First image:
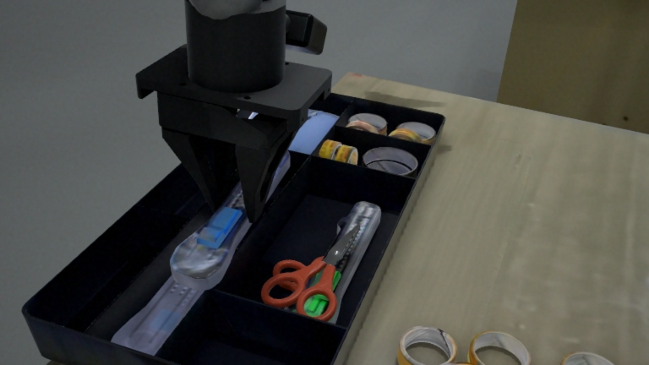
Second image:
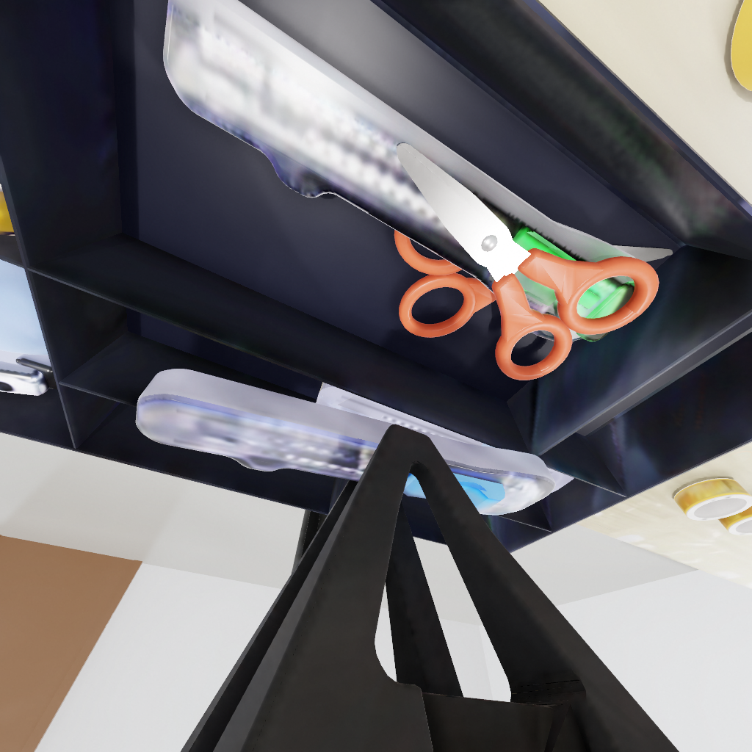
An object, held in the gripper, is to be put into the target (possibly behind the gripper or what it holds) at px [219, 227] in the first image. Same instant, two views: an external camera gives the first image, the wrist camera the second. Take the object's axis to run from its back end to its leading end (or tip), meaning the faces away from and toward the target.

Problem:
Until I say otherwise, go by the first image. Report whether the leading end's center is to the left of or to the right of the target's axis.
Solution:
right

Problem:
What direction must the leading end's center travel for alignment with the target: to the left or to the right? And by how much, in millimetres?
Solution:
left, 11.2 mm

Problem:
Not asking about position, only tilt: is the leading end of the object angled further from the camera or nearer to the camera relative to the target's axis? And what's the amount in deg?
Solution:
further, 5 degrees

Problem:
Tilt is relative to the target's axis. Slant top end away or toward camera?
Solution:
away

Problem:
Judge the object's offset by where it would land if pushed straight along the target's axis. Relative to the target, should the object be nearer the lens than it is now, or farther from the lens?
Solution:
Nearer

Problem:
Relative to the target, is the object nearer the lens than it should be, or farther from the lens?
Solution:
Farther

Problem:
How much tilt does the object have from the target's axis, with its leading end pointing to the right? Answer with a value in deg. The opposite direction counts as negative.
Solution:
2

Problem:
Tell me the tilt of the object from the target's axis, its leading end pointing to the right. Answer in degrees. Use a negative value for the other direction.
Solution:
2
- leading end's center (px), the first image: (235, 213)
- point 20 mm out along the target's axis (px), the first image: (218, 203)
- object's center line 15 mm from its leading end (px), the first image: (234, 196)
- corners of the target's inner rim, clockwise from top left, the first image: (261, 144), (310, 155), (153, 357), (84, 334)
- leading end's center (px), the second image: (379, 450)
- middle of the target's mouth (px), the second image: (386, 448)
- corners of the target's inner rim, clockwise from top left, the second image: (28, 269), (625, 496), (551, 530), (58, 382)
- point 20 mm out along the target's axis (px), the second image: (387, 494)
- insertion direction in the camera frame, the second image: [0.03, -0.64, 0.77]
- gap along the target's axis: 9.0 mm
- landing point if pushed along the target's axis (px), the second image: (380, 430)
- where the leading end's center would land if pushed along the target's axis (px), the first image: (235, 224)
